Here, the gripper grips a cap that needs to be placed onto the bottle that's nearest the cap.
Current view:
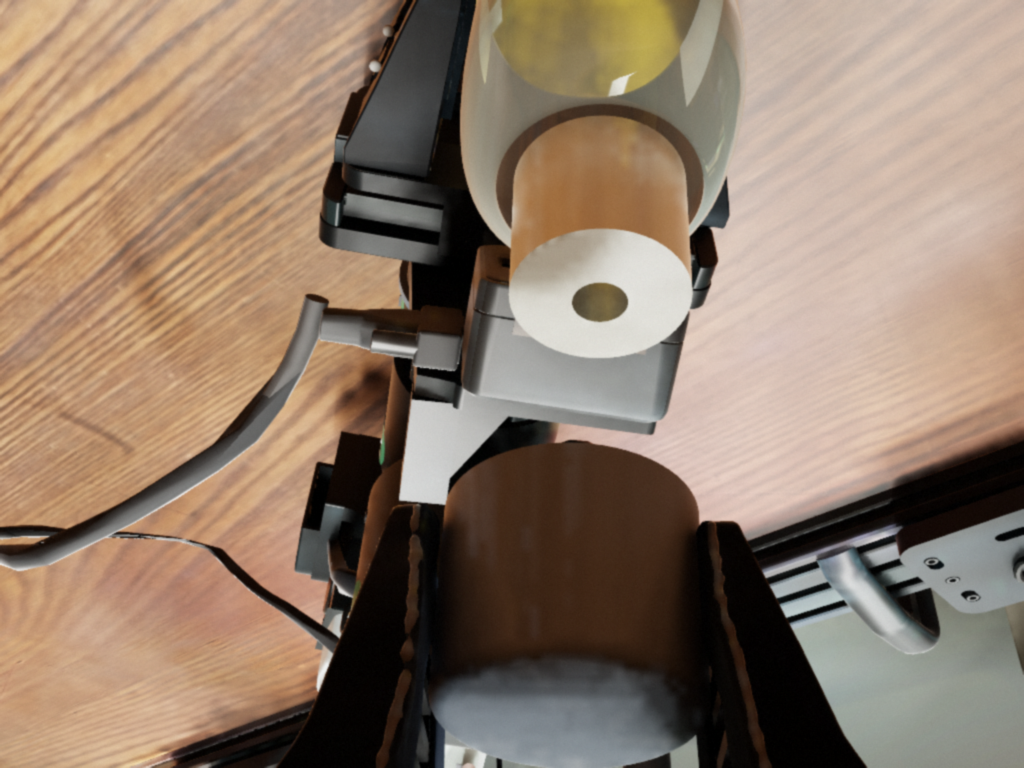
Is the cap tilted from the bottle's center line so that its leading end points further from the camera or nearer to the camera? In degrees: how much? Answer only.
further, 1.3°

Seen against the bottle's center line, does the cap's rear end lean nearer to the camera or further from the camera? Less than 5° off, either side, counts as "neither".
neither

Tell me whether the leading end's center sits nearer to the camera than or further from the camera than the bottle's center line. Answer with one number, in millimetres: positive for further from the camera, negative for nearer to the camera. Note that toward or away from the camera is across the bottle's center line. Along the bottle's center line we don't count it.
5.9

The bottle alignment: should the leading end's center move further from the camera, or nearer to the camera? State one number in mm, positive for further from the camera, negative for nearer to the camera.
-5.9

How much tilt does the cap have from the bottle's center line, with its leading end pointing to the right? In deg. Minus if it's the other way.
-0.2

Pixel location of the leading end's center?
(570, 520)

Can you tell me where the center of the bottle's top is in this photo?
(600, 302)

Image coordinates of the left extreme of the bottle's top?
(507, 302)

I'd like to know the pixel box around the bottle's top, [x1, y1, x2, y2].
[509, 234, 692, 362]

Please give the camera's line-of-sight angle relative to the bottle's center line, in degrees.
45.7°

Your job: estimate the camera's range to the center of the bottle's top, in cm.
15.0 cm

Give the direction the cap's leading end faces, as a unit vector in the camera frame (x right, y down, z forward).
[0.05, -0.75, 0.66]

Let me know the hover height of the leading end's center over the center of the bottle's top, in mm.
32.8 mm

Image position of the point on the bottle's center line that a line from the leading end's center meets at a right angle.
(600, 494)
